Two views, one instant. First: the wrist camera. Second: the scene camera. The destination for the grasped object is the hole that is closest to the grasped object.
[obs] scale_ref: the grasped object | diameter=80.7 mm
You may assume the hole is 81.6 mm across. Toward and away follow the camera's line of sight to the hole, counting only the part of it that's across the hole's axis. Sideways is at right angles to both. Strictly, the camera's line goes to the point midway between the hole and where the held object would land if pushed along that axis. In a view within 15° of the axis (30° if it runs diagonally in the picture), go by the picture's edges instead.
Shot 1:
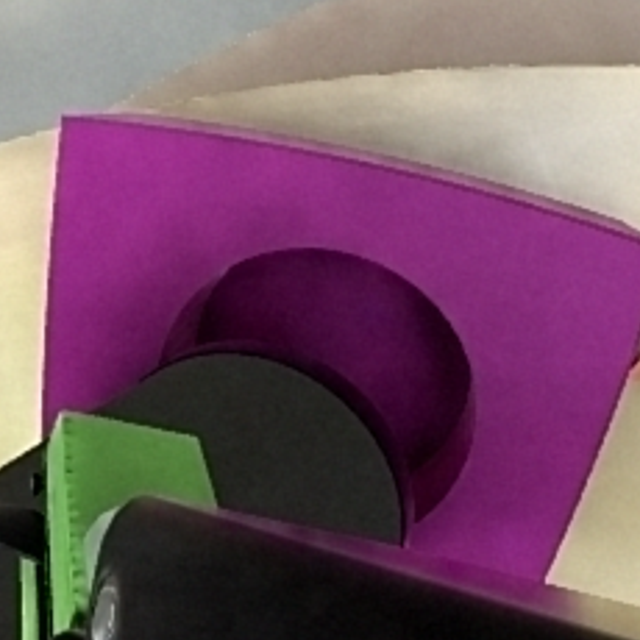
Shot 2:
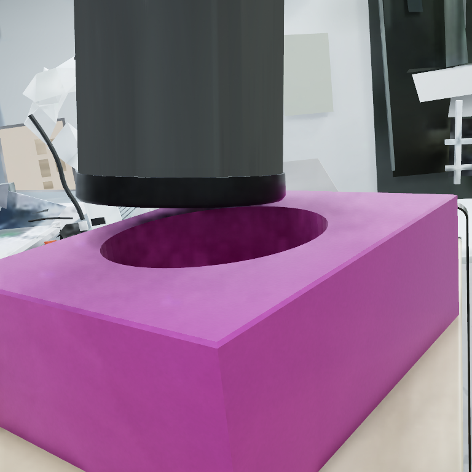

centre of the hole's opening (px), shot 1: [311, 410]
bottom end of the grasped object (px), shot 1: [255, 496]
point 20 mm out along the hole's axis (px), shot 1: [297, 443]
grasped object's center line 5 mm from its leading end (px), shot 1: [248, 504]
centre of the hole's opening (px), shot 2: [214, 231]
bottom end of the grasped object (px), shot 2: [182, 197]
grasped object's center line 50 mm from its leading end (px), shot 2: [181, 65]
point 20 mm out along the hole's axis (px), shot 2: [207, 177]
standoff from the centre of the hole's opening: 10 mm
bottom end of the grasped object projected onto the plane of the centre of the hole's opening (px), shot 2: [185, 222]
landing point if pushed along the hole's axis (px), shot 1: [264, 477]
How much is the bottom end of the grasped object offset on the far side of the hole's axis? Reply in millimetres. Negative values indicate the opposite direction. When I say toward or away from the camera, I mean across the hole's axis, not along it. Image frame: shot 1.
23
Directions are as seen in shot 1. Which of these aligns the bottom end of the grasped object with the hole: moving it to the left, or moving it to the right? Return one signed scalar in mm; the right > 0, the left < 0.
4
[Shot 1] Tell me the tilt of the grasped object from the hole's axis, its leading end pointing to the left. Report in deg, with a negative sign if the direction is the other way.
-9
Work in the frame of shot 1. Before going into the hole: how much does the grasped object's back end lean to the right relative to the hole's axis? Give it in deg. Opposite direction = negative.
-9
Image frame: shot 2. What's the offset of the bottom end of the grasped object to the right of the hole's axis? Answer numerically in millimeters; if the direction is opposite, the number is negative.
-10
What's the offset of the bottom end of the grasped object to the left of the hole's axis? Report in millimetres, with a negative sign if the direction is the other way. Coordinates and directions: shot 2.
10
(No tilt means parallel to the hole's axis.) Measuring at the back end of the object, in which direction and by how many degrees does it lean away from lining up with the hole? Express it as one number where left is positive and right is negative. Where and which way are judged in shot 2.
-7°
